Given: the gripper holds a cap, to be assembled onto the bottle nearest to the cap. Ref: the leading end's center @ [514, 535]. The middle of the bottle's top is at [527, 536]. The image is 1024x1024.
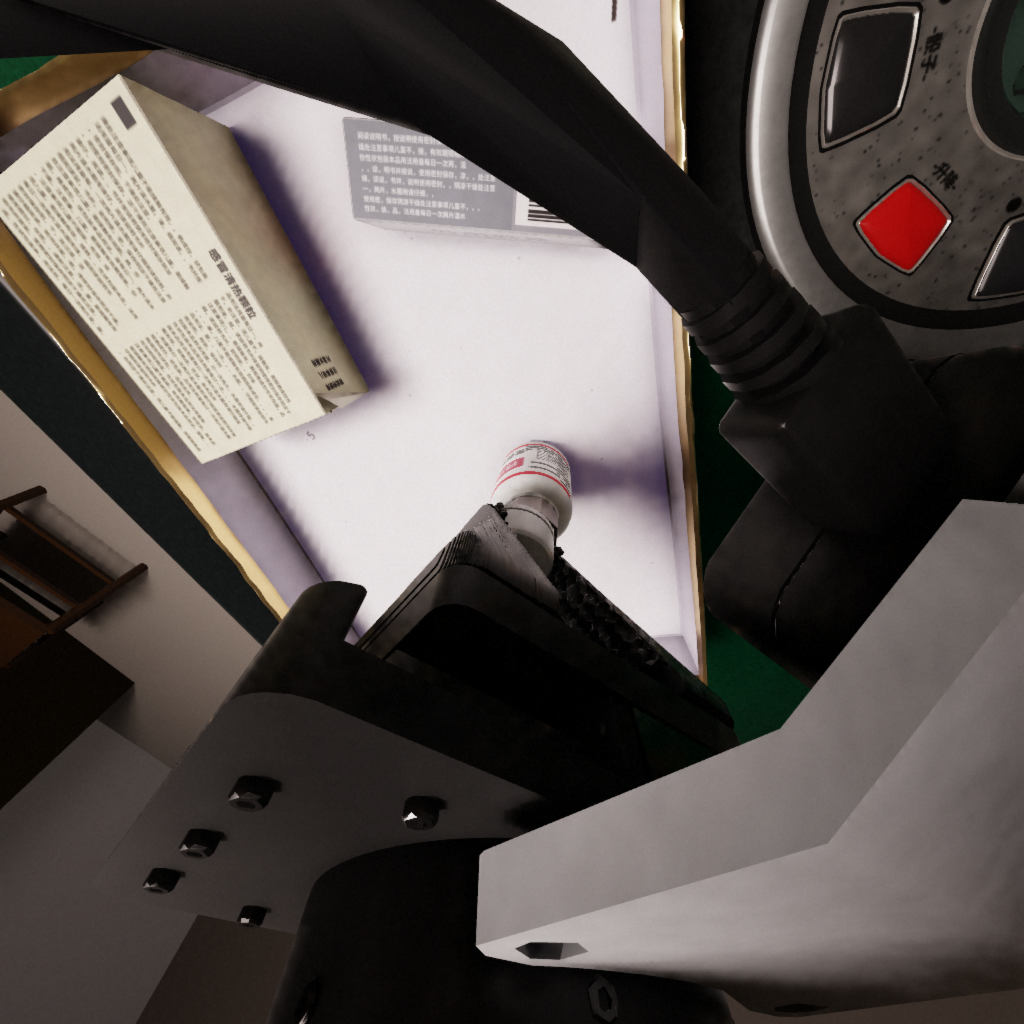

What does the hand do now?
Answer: Tilt the cap's rear end 5 deg closer to the camera, pivoting on its leading end. Move the cap 0.0050 m right and 0.0019 m farther from the camera. Then slide it straight on.
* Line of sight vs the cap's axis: 40 deg
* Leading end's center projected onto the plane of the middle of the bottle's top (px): [515, 530]
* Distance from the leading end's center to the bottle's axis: 0.0053 m
